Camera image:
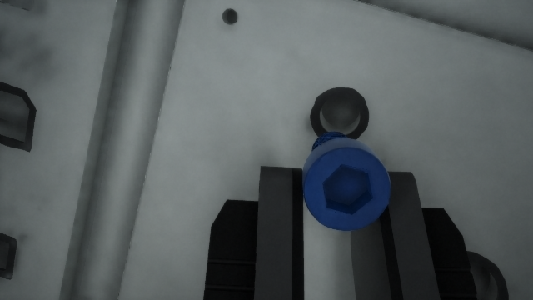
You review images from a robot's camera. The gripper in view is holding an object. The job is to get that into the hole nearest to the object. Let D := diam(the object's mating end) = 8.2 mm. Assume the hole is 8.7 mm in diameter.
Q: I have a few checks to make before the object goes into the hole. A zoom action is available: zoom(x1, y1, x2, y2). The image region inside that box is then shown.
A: zoom(260, 40, 440, 220)
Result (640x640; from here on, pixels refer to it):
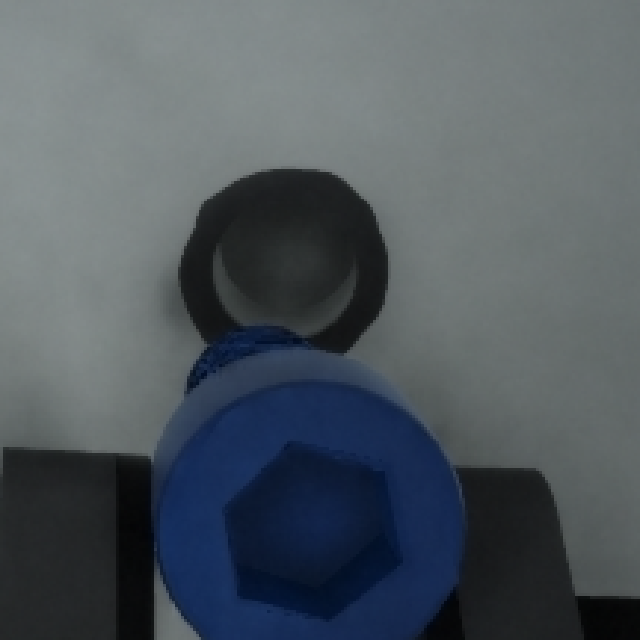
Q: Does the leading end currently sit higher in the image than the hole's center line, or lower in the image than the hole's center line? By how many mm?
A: Lower, 4.3 mm
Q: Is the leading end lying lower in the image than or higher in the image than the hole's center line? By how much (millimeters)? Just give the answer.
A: Lower, 4.3 mm
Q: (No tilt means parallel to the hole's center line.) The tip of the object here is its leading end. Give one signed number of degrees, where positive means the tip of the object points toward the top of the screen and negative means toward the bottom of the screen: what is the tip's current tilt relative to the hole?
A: -2.5
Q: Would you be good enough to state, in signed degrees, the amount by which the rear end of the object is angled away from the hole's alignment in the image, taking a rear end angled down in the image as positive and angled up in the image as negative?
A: -2.5°
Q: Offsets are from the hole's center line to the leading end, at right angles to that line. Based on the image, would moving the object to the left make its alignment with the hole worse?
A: Yes
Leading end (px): (258, 397)
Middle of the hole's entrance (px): (284, 271)
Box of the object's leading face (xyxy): [184, 323, 333, 469]
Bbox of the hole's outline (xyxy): [212, 201, 357, 340]
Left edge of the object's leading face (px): (183, 395)
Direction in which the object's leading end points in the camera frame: [0.05, -0.19, 0.98]
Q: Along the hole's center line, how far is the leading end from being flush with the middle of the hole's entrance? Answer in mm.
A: Can't tell exactly when looking along the axis: roughly 13 to 27 mm. A side view would settle it.
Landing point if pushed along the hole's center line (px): (267, 339)
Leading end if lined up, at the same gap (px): (278, 320)
